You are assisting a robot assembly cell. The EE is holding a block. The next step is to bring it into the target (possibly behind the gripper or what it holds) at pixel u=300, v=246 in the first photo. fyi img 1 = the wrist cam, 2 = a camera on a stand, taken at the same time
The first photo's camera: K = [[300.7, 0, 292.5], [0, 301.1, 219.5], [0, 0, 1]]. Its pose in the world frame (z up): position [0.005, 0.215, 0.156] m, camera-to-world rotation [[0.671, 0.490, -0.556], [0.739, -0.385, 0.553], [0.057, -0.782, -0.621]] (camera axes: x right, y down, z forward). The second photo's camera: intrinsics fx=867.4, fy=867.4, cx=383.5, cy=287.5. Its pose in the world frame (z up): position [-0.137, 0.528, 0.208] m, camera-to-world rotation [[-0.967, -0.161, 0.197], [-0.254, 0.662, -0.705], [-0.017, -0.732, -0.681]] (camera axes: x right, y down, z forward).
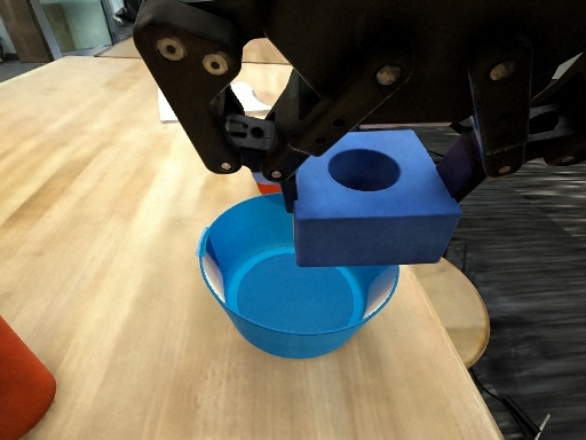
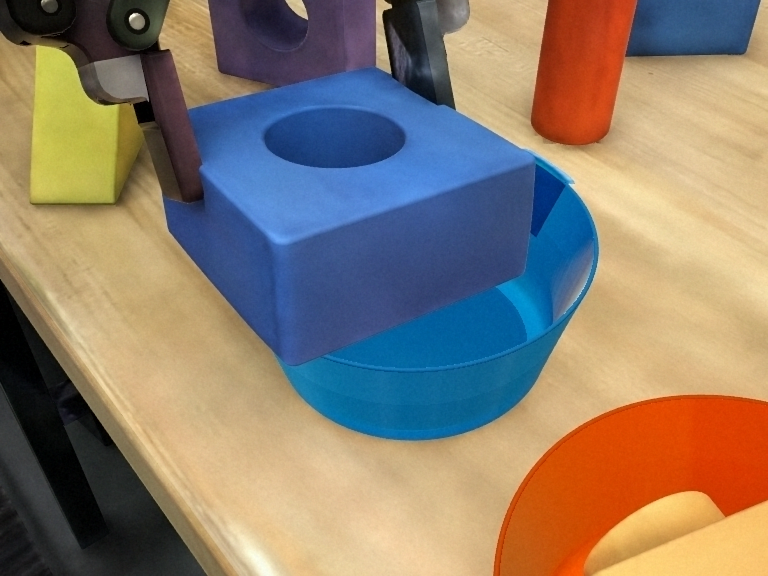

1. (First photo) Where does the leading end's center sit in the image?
(354, 217)
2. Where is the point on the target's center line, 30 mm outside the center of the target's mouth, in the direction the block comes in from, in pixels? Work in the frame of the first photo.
(304, 206)
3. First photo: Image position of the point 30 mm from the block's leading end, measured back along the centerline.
(360, 177)
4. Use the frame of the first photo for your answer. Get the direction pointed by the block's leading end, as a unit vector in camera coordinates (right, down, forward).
[0.03, 0.72, 0.70]
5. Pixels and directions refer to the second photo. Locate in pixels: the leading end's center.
(341, 253)
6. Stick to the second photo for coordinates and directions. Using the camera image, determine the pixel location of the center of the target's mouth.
(411, 234)
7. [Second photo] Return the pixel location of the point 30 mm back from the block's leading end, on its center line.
(338, 160)
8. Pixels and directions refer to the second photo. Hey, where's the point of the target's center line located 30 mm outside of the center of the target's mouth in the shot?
(412, 157)
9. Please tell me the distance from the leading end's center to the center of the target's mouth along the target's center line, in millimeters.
15.7 mm
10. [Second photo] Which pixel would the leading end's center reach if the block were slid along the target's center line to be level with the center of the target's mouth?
(344, 292)
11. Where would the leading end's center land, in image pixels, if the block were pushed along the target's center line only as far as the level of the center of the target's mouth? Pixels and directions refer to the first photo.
(350, 236)
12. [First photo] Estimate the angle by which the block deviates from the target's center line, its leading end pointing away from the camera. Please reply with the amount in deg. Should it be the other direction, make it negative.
+7
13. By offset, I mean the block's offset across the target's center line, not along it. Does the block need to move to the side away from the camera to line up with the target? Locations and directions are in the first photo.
No
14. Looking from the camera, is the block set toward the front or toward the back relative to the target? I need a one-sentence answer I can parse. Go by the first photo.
It is set toward the back.
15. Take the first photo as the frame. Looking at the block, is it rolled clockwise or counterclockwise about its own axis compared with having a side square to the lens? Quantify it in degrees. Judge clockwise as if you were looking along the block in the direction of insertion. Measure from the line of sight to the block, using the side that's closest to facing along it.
Counterclockwise, 15°
